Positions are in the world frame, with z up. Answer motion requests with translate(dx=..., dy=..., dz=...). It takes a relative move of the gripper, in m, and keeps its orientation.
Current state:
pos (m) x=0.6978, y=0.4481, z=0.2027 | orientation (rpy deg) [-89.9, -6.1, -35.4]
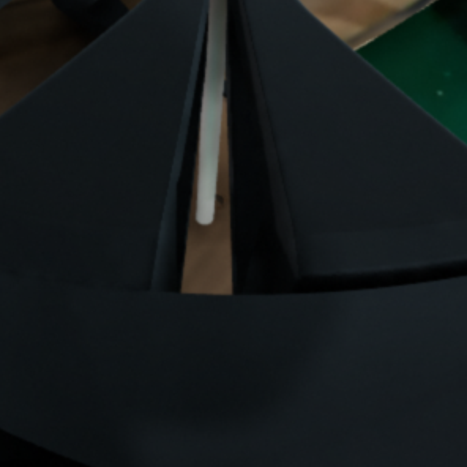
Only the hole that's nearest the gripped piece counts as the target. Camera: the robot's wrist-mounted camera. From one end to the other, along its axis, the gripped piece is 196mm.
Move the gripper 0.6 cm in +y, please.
translate(dx=0.0000, dy=0.0060, dz=0.0000)

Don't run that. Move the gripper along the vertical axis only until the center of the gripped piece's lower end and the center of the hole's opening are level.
translate(dx=0.0000, dy=0.0000, dz=-0.0031)

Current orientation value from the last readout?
[-89.9, -6.1, -35.4]
